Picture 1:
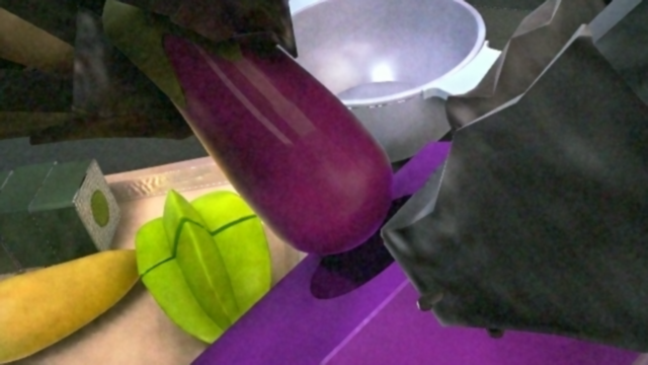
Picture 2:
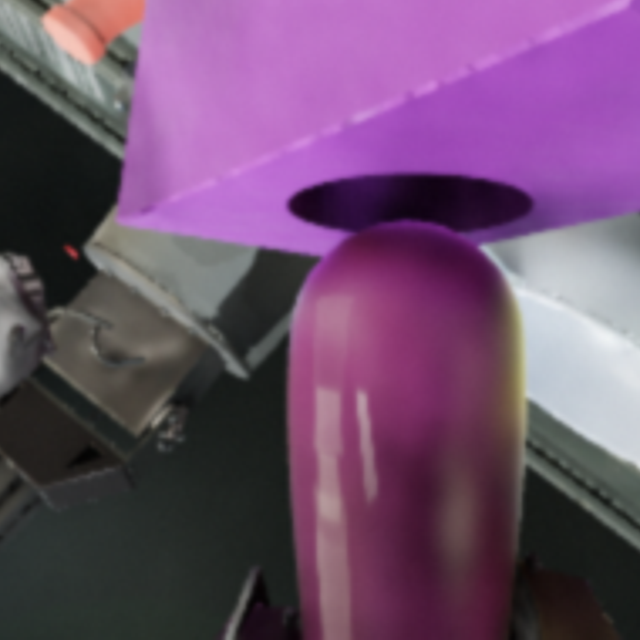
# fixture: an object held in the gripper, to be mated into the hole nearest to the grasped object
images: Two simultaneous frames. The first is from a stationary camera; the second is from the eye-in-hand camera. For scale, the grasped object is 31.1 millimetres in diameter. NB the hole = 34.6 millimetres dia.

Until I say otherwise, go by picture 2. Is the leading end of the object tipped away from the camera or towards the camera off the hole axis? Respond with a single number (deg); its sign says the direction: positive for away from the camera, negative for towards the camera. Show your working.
If it were straight, the object would be seen about 77° from end-on
It's seen about 72° from end-on
Its tail end leans 77 - 72 = 5° towards the camera, so its leading end points away from the camera
So: +5
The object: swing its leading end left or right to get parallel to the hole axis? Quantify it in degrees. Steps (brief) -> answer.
Leading end at (407,226)
30 mm back along its center line: (406,457)
If it were straight, that would be at (409,457)
The difference has a component of 2.8 px left
At about 7.91 px/mm, that's 2.8 / 7.91 = 0.4 mm
Its tail end leans asin(0.4 / 30) = 1° that way, so its leading end points right
So: 1 deg left
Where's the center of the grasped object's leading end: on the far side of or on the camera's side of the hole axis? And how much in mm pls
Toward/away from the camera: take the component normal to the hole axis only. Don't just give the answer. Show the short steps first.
Picture 2: leading end at (407,226), hole at (409,208)
Picture 1: leading end at (367,231), hole at (369,243)
Let g be the gap along the axis, d the offset away from picture 2's camera, and s the offset to the right in picture 2
s ≈ -0.4 mm
In picture 2 it looks 2.5 mm out along the axis: 0.97 g + 0.25 d = 2.5
In picture 1 it looks 1.4 mm across the axis (right is positive): 0.62 d - 0.79 s = 1.4
Solving: g = 2.1 mm, d = 1.7 mm
So: 1.7 mm to the far side
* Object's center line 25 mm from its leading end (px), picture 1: (295,154)
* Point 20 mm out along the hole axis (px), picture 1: (314,178)
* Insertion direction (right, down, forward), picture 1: [0.62, 0.75, 0.23]
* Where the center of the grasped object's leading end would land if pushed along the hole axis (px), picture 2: (407,212)
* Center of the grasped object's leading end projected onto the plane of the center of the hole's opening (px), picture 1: (372,238)
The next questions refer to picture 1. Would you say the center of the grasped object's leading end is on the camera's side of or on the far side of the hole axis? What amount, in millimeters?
1.3 mm to the far side
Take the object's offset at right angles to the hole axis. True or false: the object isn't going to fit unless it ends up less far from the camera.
True
